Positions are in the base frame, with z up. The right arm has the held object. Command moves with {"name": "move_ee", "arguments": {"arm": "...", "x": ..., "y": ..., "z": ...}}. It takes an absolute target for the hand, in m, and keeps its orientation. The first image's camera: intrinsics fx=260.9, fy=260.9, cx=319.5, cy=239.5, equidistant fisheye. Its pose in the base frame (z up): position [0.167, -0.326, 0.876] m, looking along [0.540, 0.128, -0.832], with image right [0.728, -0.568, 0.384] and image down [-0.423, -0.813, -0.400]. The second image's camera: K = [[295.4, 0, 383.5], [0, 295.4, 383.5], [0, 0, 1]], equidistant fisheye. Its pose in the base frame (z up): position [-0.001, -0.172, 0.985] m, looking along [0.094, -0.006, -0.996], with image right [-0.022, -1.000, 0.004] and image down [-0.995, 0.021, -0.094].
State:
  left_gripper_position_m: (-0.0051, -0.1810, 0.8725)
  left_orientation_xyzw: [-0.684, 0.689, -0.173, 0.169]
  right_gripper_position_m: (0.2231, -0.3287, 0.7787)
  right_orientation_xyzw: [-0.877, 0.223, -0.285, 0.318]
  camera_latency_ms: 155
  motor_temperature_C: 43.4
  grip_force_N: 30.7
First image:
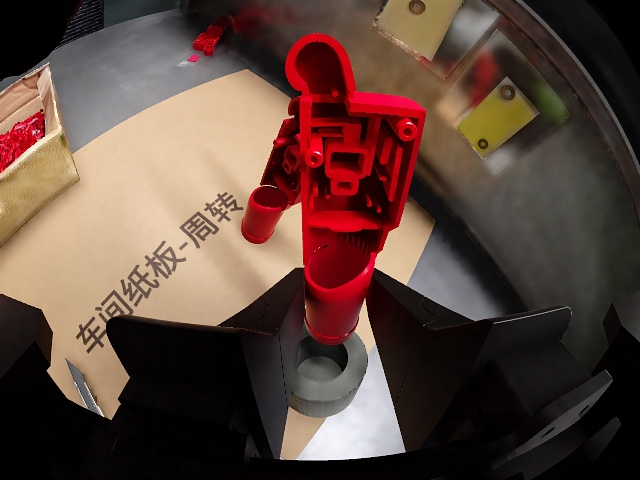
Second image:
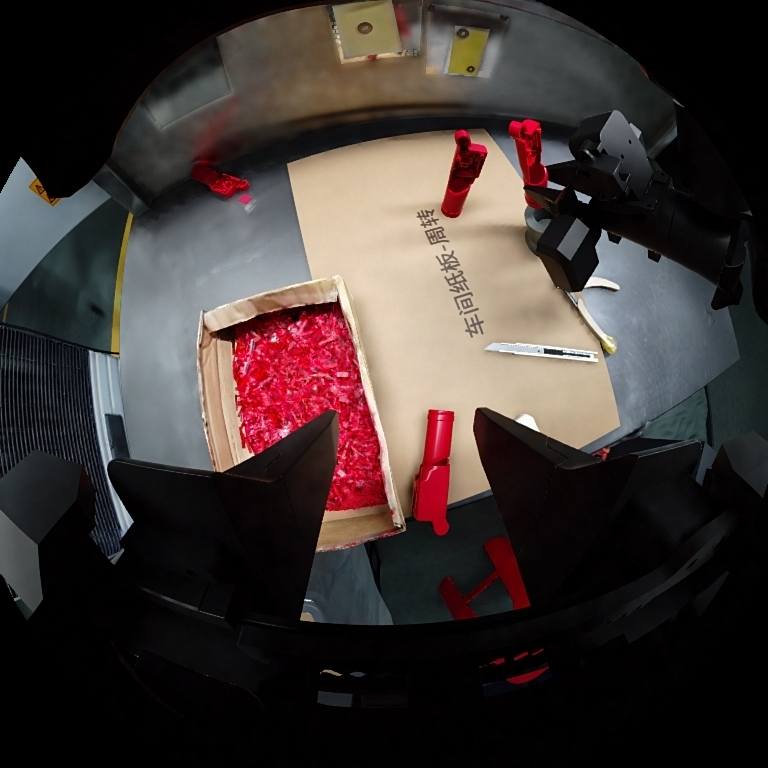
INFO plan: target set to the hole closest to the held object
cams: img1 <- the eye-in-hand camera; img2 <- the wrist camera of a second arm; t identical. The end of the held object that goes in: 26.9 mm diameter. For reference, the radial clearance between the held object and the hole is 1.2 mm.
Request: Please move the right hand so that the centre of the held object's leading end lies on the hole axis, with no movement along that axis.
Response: {"name": "move_ee", "arguments": {"arm": "right", "x": 0.2107, "y": -0.3337, "z": 0.7821}}

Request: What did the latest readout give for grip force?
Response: 30.7 N
